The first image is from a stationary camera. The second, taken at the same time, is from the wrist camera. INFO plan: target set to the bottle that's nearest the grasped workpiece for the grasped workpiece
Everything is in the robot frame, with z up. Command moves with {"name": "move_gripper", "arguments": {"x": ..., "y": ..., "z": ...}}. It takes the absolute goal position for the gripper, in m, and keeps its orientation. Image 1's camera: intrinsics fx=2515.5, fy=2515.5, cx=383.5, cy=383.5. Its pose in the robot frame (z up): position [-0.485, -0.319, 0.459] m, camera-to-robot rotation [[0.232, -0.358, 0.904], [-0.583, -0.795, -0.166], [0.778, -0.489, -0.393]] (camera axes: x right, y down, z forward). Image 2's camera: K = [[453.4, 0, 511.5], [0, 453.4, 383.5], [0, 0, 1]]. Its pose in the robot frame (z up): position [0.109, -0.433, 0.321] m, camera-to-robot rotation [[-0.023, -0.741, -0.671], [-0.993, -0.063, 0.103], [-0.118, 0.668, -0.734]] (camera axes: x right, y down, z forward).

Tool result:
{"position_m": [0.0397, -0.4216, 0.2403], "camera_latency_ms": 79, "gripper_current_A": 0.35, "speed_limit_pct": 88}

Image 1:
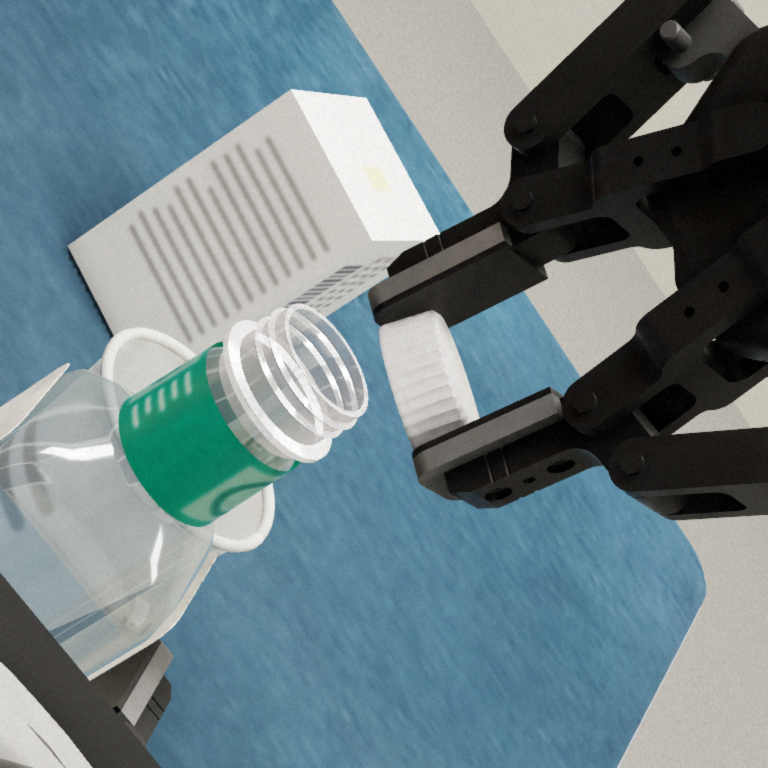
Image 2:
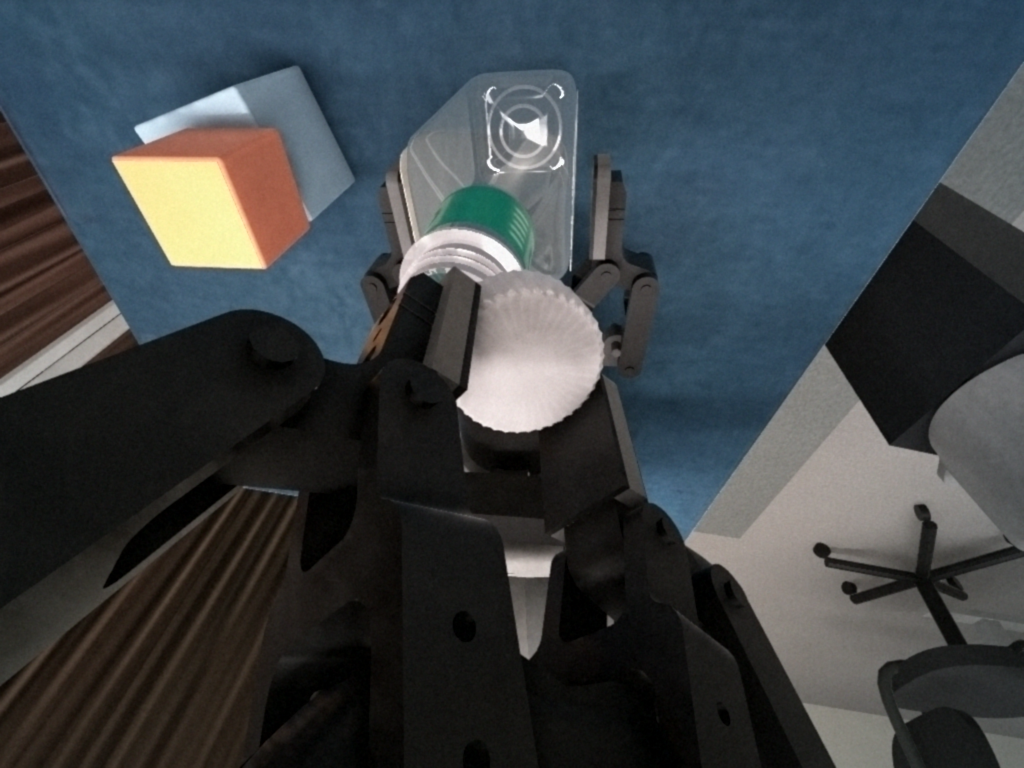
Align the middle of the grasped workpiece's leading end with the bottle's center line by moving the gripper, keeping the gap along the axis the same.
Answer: {"name": "move_gripper", "arguments": {"x": 0.0393, "y": -0.4035, "z": 0.2403}}
